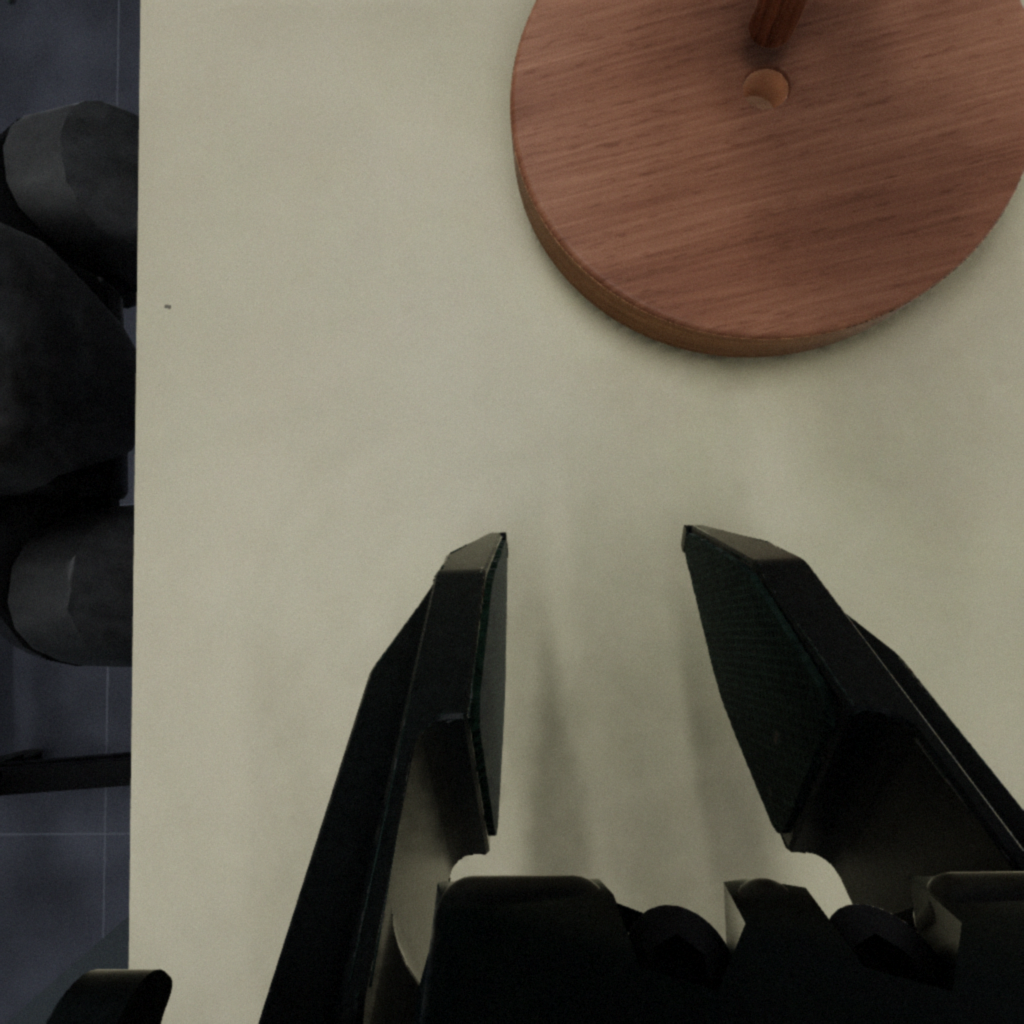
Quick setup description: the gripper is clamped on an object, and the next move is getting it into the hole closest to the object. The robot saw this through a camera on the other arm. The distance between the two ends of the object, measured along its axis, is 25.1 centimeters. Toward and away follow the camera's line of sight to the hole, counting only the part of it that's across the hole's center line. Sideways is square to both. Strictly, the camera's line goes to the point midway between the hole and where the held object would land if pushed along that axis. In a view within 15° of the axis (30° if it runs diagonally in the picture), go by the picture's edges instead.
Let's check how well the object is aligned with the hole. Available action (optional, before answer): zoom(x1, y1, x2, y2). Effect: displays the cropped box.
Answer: zoom(710, 0, 870, 160)
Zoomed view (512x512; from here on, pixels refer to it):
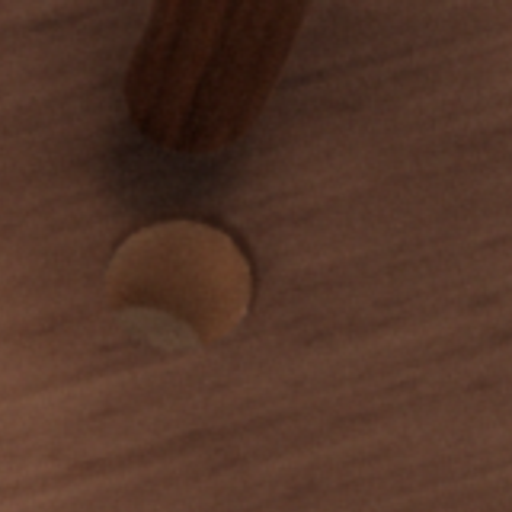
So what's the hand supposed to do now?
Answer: Shift the object 5.4 mm right and 7.1 mm toward the camera. Then slide it straight in.
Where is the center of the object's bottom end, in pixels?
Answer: (193, 94)
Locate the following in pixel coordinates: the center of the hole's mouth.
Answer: (181, 277)
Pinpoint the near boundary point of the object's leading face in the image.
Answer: (166, 156)
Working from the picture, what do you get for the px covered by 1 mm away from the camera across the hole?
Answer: 10.9
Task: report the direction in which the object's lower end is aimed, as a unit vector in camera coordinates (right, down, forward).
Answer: [0.07, 0.10, 0.99]
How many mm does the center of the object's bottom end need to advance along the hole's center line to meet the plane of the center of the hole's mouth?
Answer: 8.3 mm
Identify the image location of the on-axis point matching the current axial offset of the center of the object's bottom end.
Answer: (222, 189)
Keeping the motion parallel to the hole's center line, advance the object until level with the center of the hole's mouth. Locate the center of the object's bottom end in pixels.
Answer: (154, 186)
